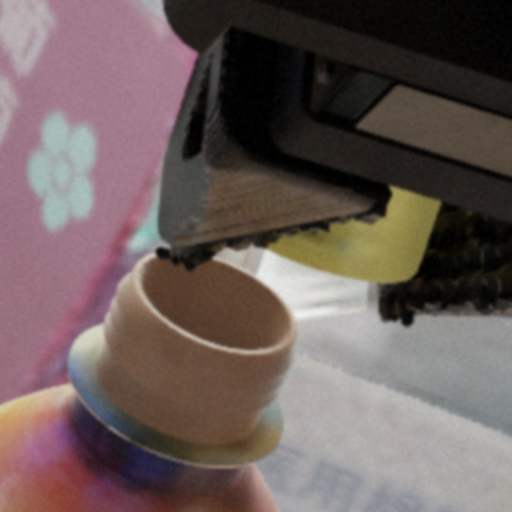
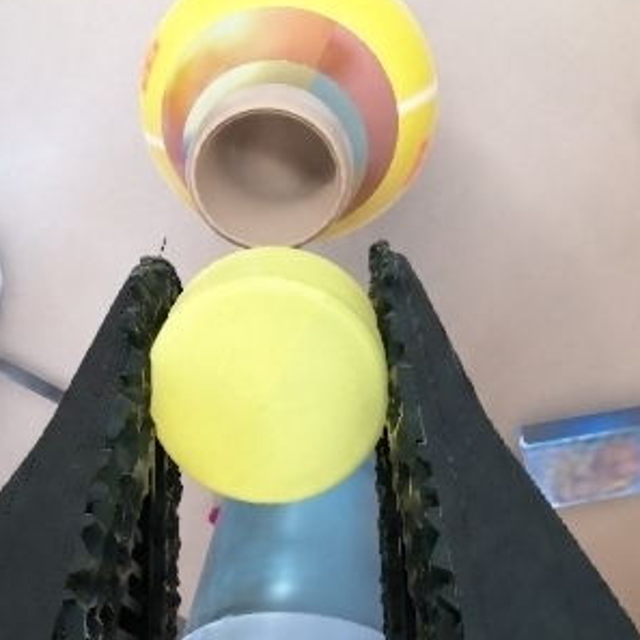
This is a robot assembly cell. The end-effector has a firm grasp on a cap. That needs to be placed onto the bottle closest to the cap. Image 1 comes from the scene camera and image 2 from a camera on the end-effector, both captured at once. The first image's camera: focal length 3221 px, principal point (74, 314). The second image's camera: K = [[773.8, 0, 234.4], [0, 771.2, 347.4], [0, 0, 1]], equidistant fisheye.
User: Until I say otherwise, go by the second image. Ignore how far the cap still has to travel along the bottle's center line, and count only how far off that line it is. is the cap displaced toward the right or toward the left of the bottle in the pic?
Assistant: toward the right
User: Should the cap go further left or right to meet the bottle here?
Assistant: left
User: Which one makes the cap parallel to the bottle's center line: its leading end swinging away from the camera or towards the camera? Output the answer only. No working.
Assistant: Towards
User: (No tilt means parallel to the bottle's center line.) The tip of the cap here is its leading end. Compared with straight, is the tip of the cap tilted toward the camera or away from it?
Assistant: The tip is tilted 12° away from the camera.
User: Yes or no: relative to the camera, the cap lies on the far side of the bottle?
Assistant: Yes
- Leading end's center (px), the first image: (308, 233)
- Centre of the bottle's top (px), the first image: (215, 302)
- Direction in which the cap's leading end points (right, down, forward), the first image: [-0.32, 0.89, 0.32]
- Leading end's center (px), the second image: (274, 354)
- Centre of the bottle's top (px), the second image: (267, 180)
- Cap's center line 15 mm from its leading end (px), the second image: (266, 394)
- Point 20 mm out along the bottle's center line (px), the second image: (254, 228)
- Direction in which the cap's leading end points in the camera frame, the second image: [0.11, -0.32, 0.94]
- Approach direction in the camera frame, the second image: [0.12, -0.51, 0.85]
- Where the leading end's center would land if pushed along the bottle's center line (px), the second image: (285, 277)
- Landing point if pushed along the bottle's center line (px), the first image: (244, 376)
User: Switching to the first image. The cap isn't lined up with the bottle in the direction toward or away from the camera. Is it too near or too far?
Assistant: Too near
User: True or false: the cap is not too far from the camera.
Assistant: True
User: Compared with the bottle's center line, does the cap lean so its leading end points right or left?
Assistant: Right
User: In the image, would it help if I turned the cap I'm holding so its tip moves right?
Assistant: No
